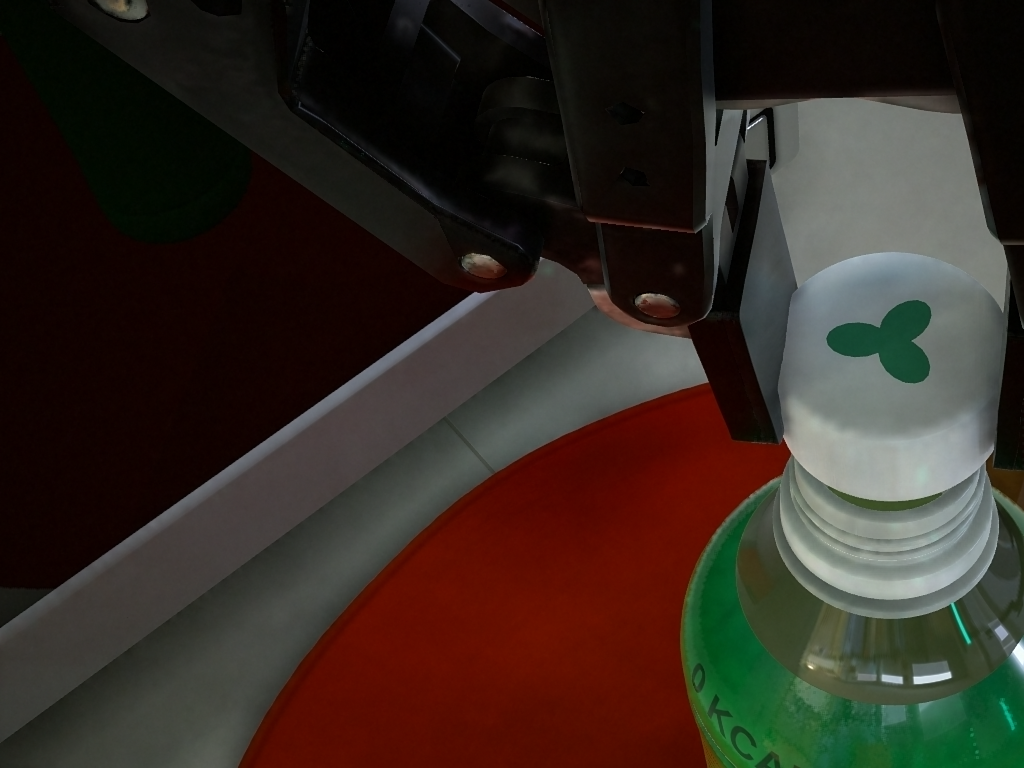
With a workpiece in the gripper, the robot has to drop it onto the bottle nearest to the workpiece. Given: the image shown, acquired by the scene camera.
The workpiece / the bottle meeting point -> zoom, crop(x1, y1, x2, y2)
crop(694, 290, 1024, 620)
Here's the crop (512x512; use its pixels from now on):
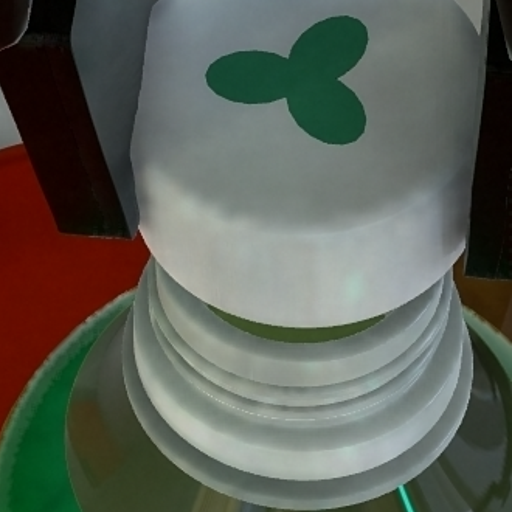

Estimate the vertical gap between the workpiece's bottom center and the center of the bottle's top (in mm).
4.4 mm

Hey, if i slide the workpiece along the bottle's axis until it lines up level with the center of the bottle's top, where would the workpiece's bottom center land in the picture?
(302,210)

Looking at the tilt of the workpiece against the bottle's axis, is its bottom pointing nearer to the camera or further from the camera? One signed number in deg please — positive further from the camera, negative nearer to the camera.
6

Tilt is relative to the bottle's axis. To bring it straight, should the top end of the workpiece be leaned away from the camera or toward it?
Lean it 6 degrees away from the camera.

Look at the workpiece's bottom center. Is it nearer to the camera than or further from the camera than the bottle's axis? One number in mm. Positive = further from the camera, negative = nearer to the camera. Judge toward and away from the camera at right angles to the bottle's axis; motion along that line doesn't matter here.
3.6

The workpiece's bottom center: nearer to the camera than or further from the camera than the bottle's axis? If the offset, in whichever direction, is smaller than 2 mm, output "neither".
Further

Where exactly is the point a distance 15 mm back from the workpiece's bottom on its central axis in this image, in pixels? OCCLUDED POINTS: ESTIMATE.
(299,87)

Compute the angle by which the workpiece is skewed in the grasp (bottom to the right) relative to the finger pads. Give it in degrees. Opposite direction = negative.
0

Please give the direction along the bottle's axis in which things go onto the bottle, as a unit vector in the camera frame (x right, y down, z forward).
[0.20, 0.61, 0.76]

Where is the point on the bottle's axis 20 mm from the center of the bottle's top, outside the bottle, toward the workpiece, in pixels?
(303,102)

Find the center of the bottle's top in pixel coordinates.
(298,242)

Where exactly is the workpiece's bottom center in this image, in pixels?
(303,181)
